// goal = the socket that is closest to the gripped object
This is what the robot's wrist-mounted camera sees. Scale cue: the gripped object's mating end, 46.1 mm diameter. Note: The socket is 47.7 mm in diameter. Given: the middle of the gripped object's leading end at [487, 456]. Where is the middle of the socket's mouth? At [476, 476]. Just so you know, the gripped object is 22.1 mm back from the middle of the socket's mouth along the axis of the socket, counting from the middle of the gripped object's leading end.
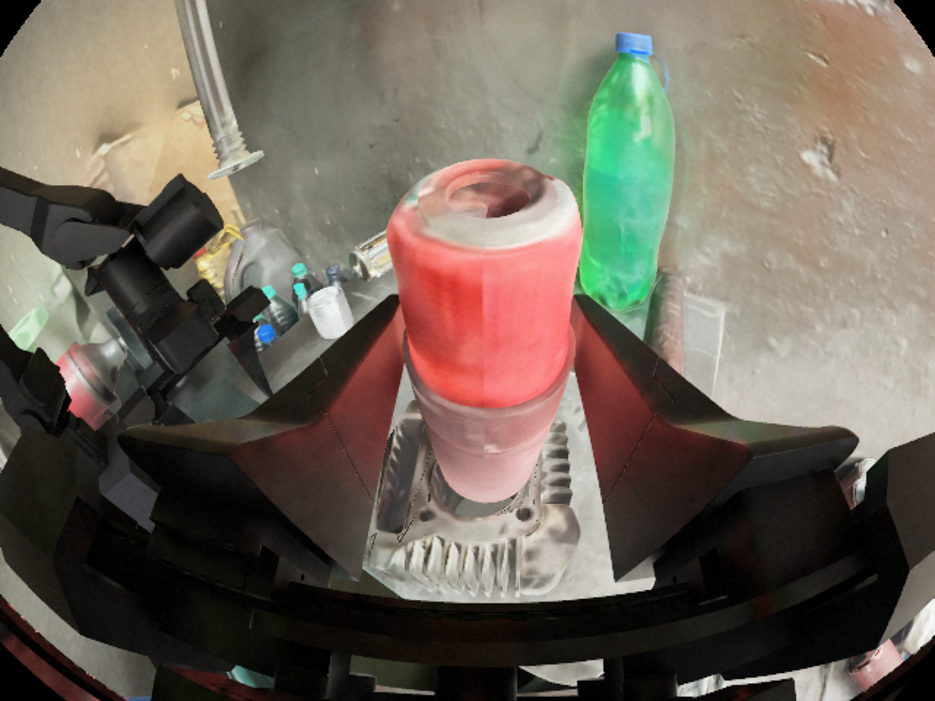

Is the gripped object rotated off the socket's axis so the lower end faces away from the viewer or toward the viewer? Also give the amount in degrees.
11° away
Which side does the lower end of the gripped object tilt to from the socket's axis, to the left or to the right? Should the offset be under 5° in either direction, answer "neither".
neither
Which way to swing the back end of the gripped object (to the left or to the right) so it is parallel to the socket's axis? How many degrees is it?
3° left
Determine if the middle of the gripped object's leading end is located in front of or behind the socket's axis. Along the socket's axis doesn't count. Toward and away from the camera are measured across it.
in front
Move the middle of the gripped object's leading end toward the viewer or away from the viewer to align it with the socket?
away
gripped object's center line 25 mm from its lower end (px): [487, 437]
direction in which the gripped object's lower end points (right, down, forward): [0.04, 0.58, 0.82]
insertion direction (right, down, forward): [0.12, 0.71, 0.69]
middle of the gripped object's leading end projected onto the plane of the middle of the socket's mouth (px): [490, 476]
